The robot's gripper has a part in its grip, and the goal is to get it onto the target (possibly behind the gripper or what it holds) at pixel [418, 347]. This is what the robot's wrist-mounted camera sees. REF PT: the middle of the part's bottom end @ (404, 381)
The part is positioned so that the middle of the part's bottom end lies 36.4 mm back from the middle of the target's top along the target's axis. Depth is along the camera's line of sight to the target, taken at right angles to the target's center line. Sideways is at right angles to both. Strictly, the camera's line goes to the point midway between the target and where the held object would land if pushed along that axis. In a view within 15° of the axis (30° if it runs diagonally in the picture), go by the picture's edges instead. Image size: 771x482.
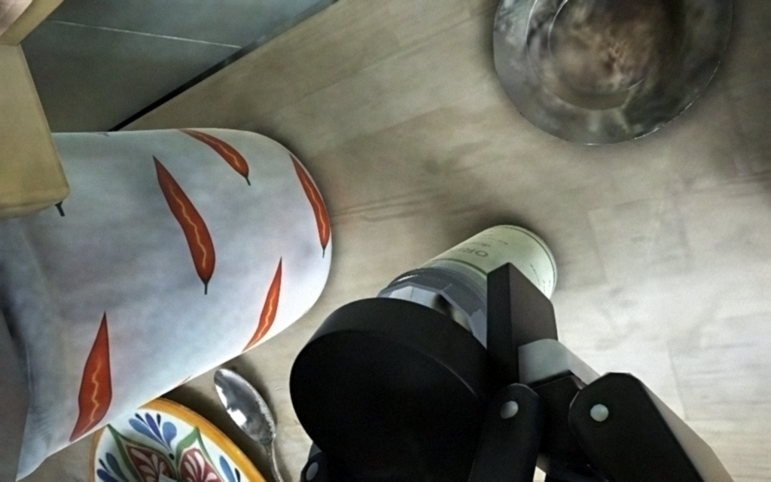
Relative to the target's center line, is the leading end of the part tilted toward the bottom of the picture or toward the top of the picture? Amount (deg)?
up, 15.0°
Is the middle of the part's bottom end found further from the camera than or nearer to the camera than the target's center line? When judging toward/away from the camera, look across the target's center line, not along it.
nearer
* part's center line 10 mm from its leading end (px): (390, 410)
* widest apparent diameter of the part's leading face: 206 px
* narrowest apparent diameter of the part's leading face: 143 px
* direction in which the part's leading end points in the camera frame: [0.36, -0.45, 0.82]
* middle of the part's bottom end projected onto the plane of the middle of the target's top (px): (459, 330)
